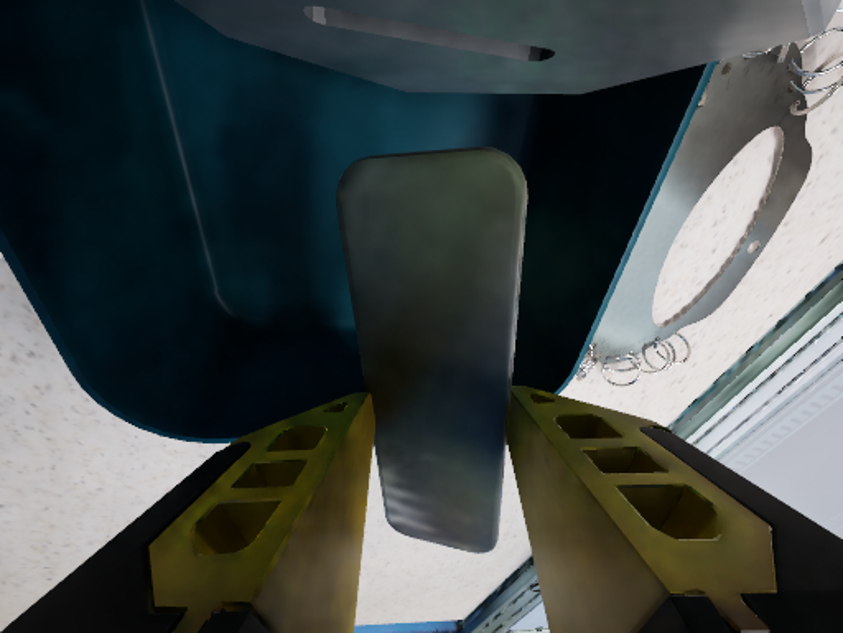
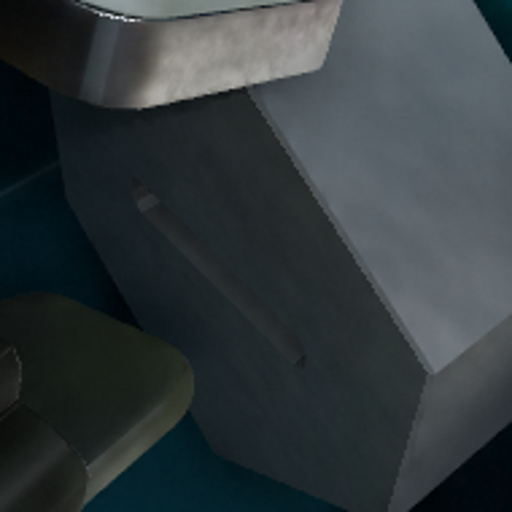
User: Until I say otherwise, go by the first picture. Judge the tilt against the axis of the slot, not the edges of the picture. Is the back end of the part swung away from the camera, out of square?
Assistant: No

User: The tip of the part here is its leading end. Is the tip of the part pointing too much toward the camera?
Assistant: No

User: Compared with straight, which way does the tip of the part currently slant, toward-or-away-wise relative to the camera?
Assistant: Away from the camera

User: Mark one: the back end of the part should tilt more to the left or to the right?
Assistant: left

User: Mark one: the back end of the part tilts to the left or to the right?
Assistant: right
